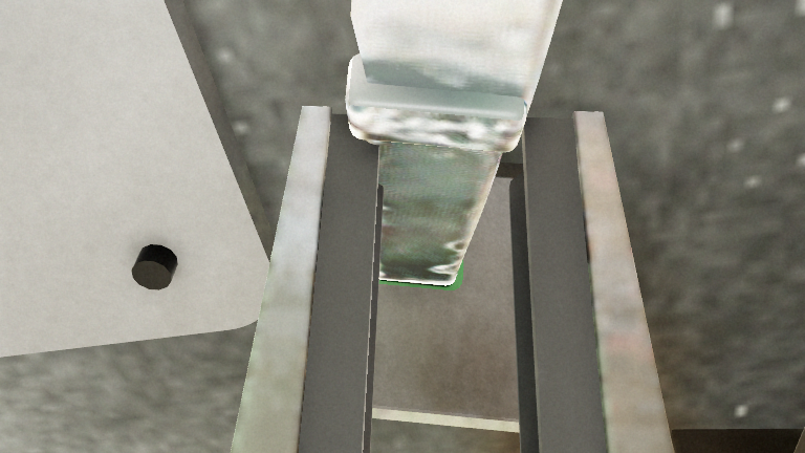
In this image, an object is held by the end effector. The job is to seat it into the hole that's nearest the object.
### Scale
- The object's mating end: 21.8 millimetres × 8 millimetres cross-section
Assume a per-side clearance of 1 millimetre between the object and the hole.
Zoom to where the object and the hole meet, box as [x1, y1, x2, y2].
[310, 130, 560, 380]
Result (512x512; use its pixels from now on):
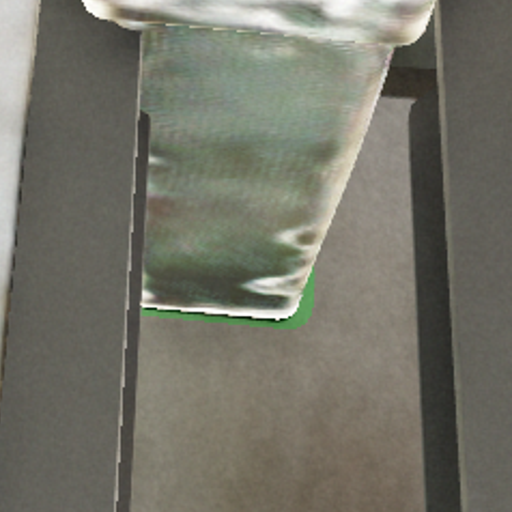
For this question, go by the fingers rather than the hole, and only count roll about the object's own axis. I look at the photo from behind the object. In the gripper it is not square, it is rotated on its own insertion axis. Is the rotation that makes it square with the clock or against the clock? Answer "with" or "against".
against
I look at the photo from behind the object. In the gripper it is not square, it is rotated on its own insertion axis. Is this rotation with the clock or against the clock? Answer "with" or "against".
with
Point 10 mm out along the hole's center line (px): (217, 263)
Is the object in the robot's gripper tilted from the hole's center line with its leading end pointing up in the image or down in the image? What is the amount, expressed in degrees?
0°
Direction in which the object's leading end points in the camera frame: [-0.02, 0.29, 0.96]
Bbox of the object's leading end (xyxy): [127, 250, 298, 323]
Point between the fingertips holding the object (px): (284, 62)
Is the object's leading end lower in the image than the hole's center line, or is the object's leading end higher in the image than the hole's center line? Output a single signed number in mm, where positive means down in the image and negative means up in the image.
+6.9
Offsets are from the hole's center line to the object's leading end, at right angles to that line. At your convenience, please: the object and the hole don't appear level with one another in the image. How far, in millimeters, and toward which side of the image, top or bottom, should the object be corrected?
Toward the top, 6.9 mm
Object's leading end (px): (213, 286)
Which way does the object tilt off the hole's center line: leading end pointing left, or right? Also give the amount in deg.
1° left
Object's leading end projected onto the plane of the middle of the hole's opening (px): (209, 329)
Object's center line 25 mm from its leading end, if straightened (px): (218, 232)
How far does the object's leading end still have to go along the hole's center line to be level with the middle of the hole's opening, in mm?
Hard to tell when looking along the axis: roughly 7 to 31 mm. A look from the side would help.
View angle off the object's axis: 14°
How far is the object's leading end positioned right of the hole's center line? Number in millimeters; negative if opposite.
-0.9
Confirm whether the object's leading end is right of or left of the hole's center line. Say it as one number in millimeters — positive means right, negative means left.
-0.9
